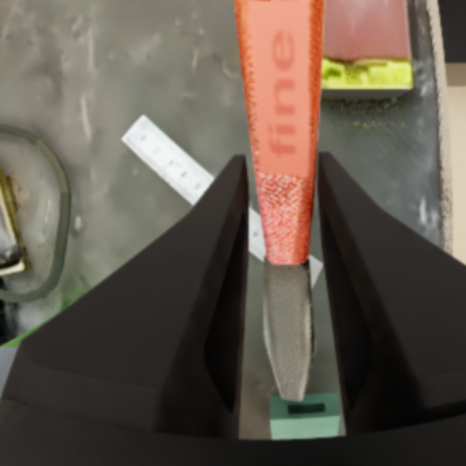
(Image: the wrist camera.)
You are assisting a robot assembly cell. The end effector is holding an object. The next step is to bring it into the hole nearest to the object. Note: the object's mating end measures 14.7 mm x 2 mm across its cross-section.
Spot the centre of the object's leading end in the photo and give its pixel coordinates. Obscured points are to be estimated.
(291, 399)

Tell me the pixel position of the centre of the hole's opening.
(306, 408)

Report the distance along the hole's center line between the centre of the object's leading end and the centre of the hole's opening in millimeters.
16 mm

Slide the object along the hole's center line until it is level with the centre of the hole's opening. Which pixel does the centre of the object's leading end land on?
(292, 414)

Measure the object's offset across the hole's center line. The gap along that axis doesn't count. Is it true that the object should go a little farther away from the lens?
Yes

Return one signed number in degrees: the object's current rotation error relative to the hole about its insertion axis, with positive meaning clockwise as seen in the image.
13

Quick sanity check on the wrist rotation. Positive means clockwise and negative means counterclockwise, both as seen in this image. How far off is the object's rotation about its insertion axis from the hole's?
13°

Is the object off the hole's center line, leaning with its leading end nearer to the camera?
No

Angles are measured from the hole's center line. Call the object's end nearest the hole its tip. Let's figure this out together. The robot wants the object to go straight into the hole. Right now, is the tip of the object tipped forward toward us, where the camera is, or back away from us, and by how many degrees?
Back away from us, 4 degrees.

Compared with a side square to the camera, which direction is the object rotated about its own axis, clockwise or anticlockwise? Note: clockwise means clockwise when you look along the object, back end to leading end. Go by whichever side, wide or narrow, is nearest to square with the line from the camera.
Clockwise

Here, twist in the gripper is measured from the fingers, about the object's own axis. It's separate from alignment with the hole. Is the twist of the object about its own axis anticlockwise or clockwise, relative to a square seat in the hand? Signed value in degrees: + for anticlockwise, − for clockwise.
-12
